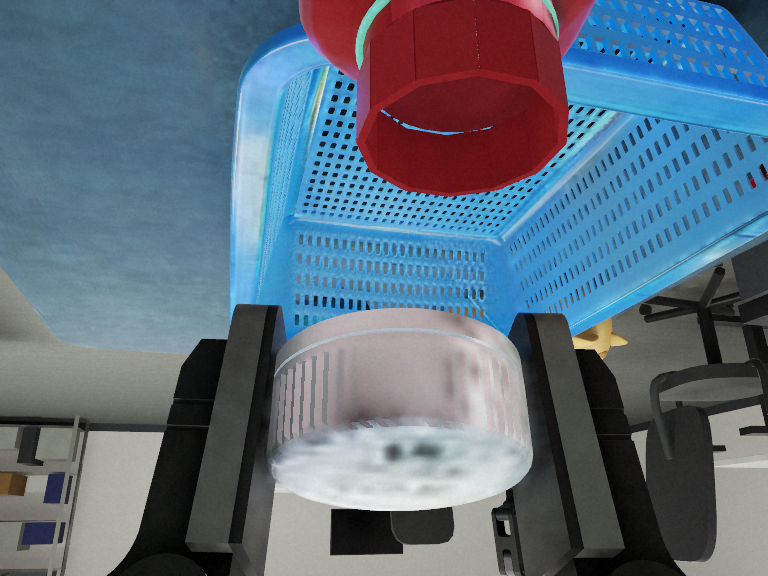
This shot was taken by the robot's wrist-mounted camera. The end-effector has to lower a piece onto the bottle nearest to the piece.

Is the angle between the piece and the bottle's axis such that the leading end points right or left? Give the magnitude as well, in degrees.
left, 1°
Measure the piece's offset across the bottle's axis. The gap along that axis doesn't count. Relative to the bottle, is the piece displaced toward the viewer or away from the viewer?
Away from the viewer
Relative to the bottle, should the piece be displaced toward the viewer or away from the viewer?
Toward the viewer
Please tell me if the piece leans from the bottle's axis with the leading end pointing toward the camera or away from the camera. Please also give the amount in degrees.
away, 14°
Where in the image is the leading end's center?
[397, 375]
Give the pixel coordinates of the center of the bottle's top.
[461, 143]
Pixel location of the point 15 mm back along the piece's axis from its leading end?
[399, 465]
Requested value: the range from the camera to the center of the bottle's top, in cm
10.1 cm
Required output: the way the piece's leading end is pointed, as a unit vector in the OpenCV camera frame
[-0.01, -0.81, 0.58]
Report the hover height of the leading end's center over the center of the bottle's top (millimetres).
35.0 mm
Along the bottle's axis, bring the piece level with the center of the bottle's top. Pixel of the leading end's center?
[393, 190]
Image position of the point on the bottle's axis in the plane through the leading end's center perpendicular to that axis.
[475, 351]
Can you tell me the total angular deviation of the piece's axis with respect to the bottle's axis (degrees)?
14°
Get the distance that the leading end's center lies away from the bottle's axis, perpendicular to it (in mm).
18.1 mm
